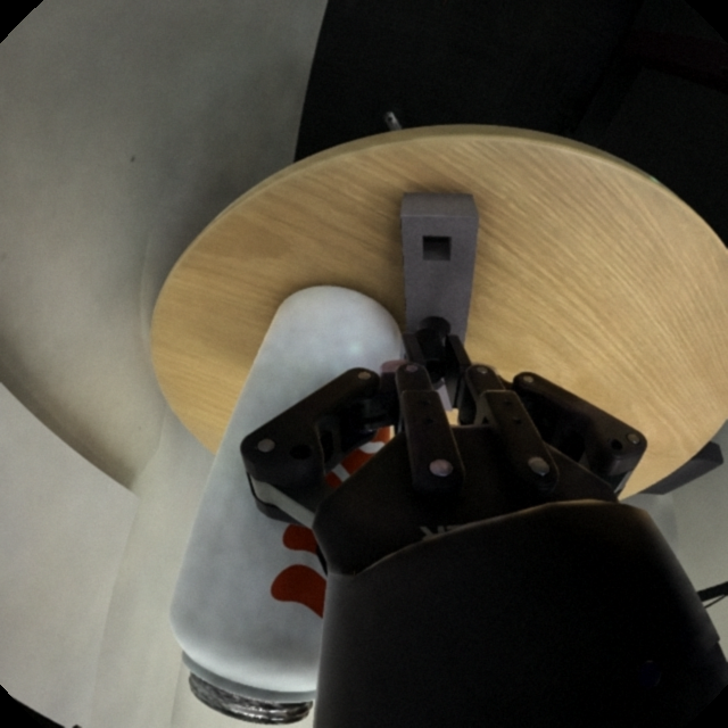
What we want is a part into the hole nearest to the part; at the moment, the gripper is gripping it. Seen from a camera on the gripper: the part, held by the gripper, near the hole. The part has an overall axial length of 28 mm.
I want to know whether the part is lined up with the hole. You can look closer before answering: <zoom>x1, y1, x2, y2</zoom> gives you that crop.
<zoom>370, 310, 490, 430</zoom>
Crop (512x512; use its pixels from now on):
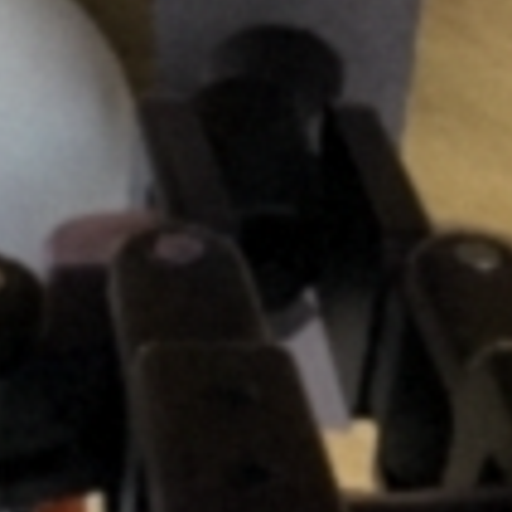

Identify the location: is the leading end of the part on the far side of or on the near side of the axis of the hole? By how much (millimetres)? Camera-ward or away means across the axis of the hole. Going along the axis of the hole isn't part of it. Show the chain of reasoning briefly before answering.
Leading end at (241, 117), hole at (274, 77)
Gap along the axis ≈ 5.1 mm
Pushed straight in, it lands at (243, 88)
Its miss has a component of 12.5 px to the far side
Scale that way ≈ 5.55 px/mm
Offset = 12.5 / 5.55 = 2.3 mm
Final answer: 2.3 mm to the far side

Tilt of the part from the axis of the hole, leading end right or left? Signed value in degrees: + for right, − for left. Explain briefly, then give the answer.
Leading end at (241, 117)
20 mm back along its center line: (256, 241)
If it were straight, that would be at (236, 241)
The difference has a component of 20.4 px right
At about 8.45 px/mm, that's 20.4 / 8.45 = 2.4 mm
Its rear end leans asin(2.4 / 20) = 7° that way, so its leading end points left
Final answer: -7

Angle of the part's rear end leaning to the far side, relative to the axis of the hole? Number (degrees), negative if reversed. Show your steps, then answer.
Leading end at (241, 117)
20 mm back along its center line: (256, 241)
If it were straight, that would be at (236, 241)
The difference has a component of 0.5 px to the near side
At about 5.37 px/mm, that's 0.5 / 5.37 = 0.1 mm
Its rear end leans asin(0.1 / 20) = 0° that way
Final answer: 0

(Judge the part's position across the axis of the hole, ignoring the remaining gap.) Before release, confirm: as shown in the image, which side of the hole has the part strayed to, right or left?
Left

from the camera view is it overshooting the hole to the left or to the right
to the left

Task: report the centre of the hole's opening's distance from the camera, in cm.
18.3 cm

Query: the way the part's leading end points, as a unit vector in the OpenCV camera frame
[0.03, -0.77, 0.64]

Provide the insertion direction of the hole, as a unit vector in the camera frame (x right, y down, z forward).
[0.15, -0.77, 0.61]

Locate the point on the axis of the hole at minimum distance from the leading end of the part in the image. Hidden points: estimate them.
(274, 106)
